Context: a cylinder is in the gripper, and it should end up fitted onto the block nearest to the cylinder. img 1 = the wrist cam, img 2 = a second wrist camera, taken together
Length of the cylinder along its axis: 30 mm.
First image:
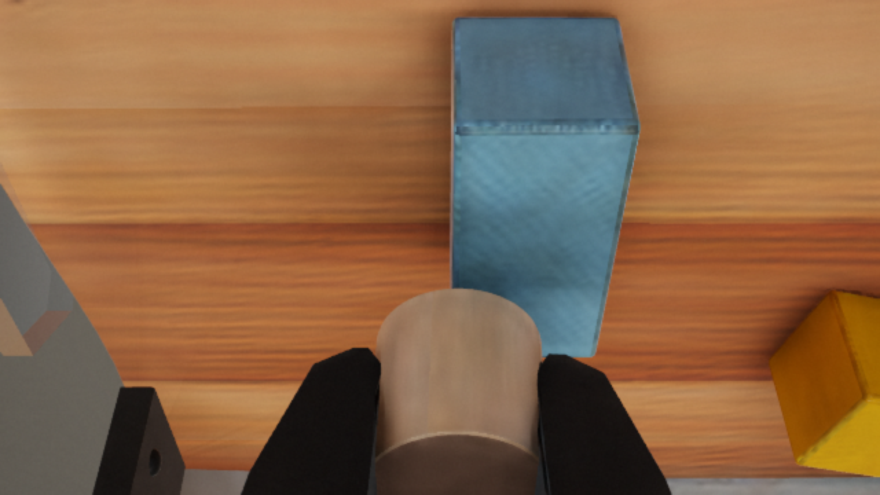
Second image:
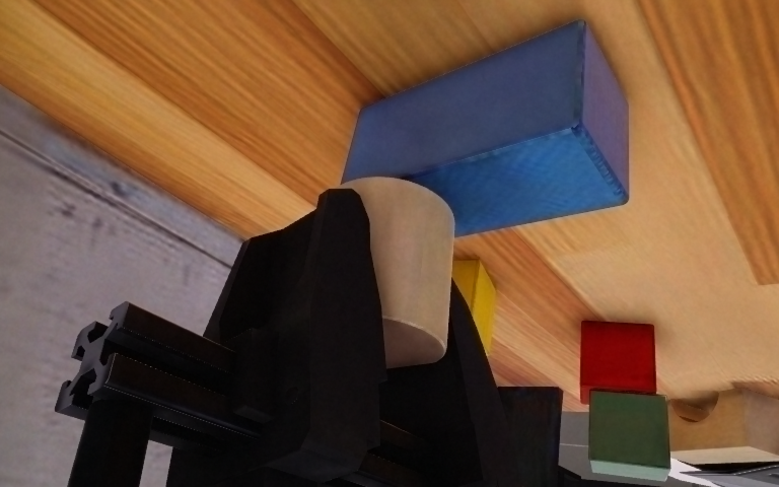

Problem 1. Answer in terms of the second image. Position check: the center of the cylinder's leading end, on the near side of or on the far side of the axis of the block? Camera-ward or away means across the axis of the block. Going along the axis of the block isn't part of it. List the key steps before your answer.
The second image: leading end at (388, 217), block at (472, 201)
The first image: leading end at (458, 344), block at (534, 259)
Let g be the gap along the axis, d the offset away from the second image's camera, and s the offset to the right in the second image
s ≈ -17.8 mm
In the second image it looks 5.5 mm out along the axis: 0.84 g + 0.54 d + 0.04 s = 5.5
In the first image it looks -14.4 mm across the axis (right is positive): 0.69 d + 0.72 s = -14.4
Solving: g = 8.9 mm, d = -2.3 mm
Final answer: near side

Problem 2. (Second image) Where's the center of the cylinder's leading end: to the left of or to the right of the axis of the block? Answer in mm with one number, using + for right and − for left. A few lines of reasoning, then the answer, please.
Leading end at (388, 217), block at (472, 201)
Gap along the axis ≈ 9.0 mm
Pushed straight on, it lands at (395, 183)
Its miss has a component of 78.8 px left
Scale that way ≈ 4.43 px/mm
Offset = 78.8 / 4.43 = 17.8 mm
Final answer: -17.8

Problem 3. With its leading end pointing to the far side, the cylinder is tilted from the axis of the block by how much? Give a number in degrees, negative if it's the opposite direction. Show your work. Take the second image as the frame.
If it were straight, the cylinder would be seen about 60° from end-on
It's seen about 56° from end-on
Its back end leans 60 - 56 = 4° to the near side, so its leading end points to the far side
Final answer: +4

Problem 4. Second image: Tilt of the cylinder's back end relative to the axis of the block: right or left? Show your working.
Leading end at (388, 217)
10 mm back along its center line: (382, 256)
If it were straight, that would be at (379, 257)
The difference has a component of 2.9 px right
At about 4.76 px/mm, that's 2.9 / 4.76 = 0.6 mm
Its back end leans asin(0.6 / 10) = 3° that way, so its leading end points left
Final answer: right

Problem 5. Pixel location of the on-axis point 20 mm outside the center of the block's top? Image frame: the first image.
(542, 354)

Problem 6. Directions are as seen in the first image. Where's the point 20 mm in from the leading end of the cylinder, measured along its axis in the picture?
(457, 436)

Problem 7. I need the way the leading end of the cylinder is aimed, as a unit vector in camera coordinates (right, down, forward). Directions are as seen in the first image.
[0.02, -0.68, 0.74]

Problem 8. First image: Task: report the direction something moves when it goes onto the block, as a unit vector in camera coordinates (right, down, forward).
[0.00, -0.75, 0.67]

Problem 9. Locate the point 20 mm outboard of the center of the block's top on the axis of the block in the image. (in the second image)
(461, 281)

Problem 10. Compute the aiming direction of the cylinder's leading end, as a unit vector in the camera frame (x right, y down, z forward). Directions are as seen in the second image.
[0.12, -0.84, 0.53]

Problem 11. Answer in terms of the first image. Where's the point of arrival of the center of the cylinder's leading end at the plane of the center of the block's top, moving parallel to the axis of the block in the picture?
(458, 304)
